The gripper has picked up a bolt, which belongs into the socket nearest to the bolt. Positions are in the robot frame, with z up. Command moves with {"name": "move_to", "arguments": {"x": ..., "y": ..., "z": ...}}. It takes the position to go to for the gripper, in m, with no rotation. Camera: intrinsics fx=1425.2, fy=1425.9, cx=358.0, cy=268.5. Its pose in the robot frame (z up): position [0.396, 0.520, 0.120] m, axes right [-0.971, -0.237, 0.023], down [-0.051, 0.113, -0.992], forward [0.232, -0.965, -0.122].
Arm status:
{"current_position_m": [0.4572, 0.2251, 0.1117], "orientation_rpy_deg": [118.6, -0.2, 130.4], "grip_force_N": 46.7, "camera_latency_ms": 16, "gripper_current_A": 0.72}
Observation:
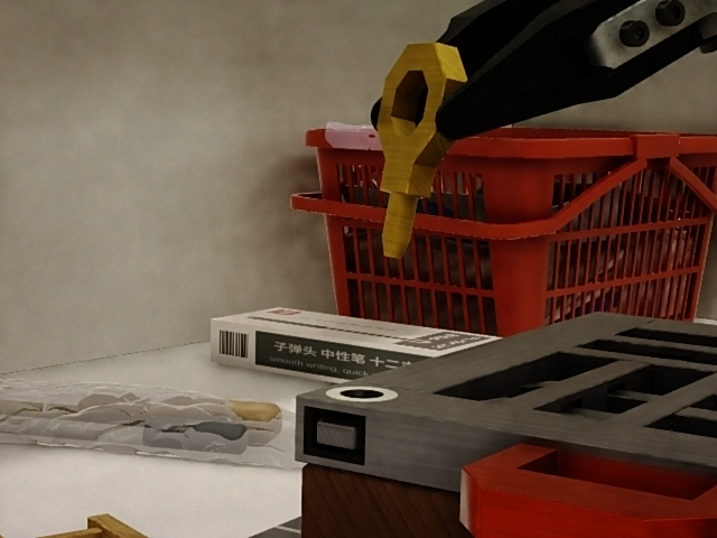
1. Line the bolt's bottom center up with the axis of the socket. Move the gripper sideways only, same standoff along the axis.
{"name": "move_to", "arguments": {"x": 0.4611, "y": 0.2337, "z": 0.1117}}

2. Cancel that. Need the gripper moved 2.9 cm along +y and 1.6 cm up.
{"name": "move_to", "arguments": {"x": 0.4572, "y": 0.2541, "z": 0.1277}}

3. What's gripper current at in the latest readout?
0.72 A
